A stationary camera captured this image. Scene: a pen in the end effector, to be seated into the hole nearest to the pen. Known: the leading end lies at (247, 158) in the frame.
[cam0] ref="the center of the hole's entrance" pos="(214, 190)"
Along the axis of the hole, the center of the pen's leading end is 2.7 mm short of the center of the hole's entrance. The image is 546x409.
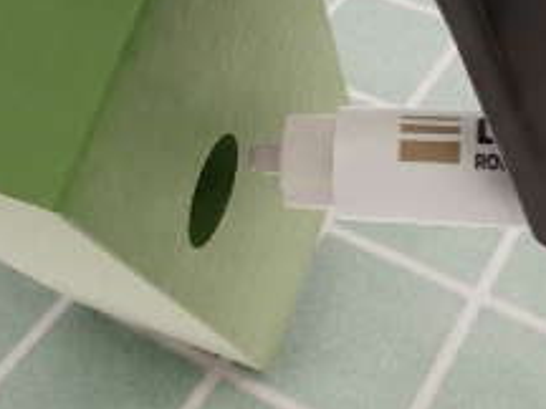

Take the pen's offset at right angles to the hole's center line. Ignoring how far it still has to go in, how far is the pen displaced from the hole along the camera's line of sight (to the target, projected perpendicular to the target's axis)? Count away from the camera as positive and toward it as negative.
+2 mm
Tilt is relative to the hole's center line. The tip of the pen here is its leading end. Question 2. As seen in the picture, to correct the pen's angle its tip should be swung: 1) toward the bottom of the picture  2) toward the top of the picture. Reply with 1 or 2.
2
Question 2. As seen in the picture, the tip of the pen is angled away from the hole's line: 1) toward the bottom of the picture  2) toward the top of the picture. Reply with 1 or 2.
1
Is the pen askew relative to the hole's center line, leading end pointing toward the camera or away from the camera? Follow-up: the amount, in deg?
2 deg toward
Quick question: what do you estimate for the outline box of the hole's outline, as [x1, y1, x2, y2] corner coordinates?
[188, 133, 238, 248]
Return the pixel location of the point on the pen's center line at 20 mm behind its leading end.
(391, 163)
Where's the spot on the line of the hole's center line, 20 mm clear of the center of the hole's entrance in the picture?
(350, 234)
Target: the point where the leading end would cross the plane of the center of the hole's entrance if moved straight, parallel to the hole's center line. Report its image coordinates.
(230, 153)
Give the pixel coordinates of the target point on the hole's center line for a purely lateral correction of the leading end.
(232, 196)
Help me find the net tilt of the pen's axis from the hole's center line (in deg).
14
